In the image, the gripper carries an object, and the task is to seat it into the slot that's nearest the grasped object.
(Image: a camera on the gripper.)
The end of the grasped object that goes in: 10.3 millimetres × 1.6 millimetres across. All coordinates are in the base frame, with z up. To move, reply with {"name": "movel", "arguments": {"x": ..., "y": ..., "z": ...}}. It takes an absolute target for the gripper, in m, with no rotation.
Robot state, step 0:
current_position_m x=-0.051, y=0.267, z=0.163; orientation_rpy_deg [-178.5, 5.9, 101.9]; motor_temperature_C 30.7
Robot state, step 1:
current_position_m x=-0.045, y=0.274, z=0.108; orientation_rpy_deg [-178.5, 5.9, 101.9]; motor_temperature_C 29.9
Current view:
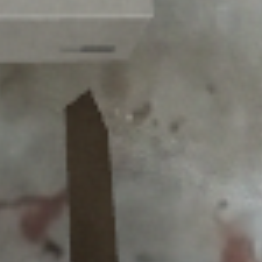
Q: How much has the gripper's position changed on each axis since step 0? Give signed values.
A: x=0.006, y=0.007, z=-0.055
